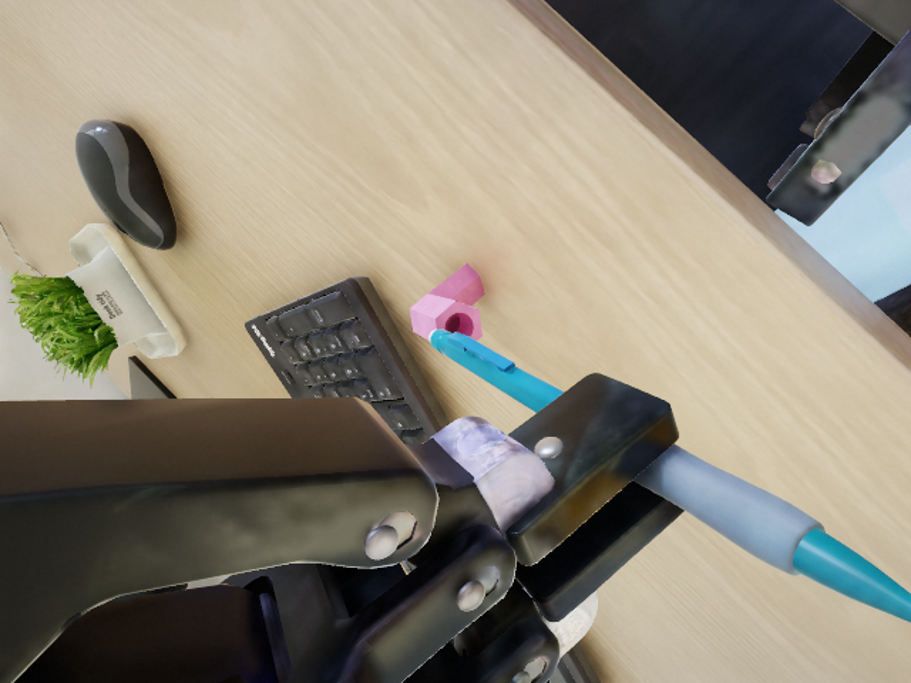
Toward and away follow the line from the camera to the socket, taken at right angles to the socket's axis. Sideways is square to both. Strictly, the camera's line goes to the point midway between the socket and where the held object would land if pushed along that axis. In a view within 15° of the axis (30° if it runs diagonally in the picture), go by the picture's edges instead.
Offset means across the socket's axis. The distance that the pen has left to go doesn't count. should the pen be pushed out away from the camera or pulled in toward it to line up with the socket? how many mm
pushed out away from the camera, 7.6 mm
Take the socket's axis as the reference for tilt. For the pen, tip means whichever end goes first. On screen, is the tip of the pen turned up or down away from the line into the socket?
up
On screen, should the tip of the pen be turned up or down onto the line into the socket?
down
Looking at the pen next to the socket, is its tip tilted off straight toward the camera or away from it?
Its tip is tilted off toward the camera.
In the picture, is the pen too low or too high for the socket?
It's too low in the picture.
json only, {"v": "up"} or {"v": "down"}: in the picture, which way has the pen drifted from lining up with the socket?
{"v": "down"}
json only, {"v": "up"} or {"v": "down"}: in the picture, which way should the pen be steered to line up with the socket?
{"v": "up"}
